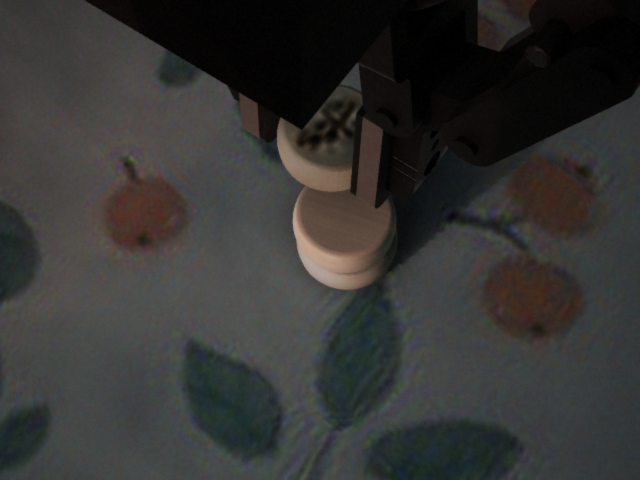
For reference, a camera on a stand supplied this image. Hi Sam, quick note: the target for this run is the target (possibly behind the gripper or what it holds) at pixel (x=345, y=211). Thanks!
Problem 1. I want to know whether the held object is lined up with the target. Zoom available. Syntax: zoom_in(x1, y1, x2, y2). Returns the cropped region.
zoom_in(250, 50, 550, 350)
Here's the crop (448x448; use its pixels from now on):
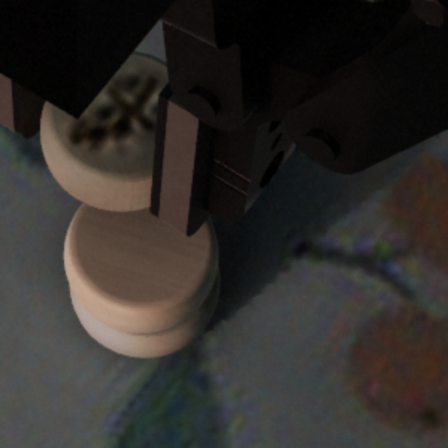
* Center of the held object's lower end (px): (120, 147)
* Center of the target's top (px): (142, 241)
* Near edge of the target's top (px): (138, 310)
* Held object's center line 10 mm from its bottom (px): (122, 113)
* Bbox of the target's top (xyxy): [68, 174, 217, 309]
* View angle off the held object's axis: 31°
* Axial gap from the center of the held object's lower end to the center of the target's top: 14.3 mm

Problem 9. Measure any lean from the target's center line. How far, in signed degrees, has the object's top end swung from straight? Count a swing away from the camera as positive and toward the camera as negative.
+3°

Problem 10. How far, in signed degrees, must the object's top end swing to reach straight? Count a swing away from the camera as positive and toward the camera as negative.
-3°

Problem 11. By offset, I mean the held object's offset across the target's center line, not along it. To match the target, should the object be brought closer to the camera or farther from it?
Closer

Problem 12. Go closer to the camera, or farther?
Closer.

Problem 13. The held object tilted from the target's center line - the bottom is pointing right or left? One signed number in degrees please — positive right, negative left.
0

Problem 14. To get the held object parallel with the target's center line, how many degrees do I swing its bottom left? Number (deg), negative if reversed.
0
